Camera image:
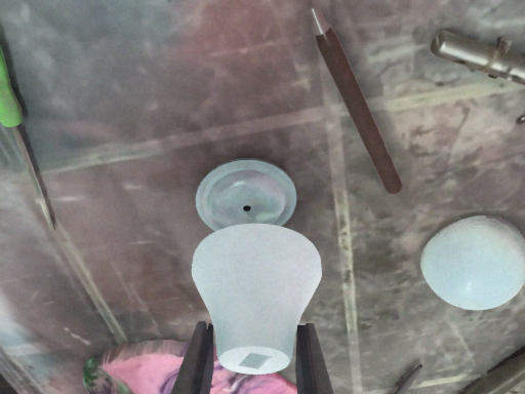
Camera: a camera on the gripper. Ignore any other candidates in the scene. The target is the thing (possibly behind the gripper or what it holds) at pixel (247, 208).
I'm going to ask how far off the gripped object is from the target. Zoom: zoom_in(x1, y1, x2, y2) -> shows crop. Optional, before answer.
zoom_in(130, 140, 380, 390)
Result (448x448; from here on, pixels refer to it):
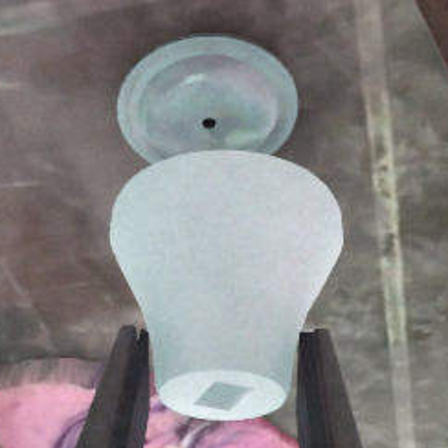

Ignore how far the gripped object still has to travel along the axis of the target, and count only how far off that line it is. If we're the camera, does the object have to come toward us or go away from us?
toward us

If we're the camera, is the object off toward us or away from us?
away from us
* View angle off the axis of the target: 40 degrees
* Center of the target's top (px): (209, 123)

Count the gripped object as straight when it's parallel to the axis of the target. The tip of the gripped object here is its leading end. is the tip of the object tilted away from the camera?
no

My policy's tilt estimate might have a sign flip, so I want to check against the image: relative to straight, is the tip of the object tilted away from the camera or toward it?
The tip is tilted toward the camera.
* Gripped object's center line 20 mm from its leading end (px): (225, 287)
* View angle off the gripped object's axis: 57 degrees
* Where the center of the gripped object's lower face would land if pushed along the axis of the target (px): (220, 143)

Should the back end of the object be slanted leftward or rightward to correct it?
It should be slanted rightward.
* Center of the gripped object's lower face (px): (226, 217)
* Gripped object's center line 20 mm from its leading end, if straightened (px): (231, 277)
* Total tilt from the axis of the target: 12 degrees
